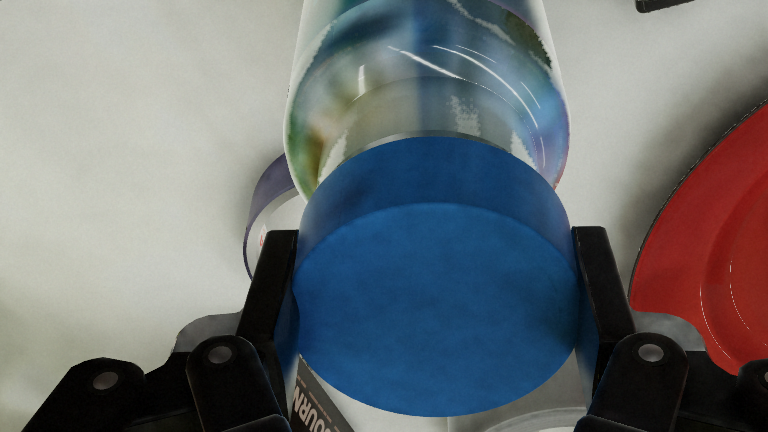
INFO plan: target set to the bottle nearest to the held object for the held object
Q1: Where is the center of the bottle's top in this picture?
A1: (429, 225)
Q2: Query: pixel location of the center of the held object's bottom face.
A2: (433, 250)
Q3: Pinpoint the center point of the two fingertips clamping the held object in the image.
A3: (433, 249)
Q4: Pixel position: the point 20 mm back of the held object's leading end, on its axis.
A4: (433, 314)
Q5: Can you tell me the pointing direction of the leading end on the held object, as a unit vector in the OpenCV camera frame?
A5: [0.04, -0.61, 0.79]
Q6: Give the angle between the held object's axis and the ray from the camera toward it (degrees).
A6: 40°
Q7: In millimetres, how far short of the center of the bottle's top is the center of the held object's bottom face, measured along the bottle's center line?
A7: 7 mm
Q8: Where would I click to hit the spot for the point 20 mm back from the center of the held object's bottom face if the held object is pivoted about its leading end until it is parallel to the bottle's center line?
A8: (436, 317)
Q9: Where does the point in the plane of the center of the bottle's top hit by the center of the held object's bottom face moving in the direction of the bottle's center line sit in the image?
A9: (432, 229)
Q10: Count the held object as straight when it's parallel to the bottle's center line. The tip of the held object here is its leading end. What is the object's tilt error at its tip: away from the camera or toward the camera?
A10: The tip is off by 3° away from the camera.
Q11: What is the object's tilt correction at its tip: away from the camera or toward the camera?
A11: The tip needs 3° toward the camera.
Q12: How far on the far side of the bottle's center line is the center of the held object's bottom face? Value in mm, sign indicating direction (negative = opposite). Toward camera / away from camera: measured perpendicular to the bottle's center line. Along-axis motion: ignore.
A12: 1
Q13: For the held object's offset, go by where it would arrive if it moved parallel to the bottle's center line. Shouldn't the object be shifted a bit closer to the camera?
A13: Yes
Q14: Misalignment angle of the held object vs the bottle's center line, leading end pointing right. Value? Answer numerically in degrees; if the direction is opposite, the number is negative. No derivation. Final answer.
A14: 1
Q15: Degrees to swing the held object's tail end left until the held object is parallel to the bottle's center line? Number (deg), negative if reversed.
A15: -1
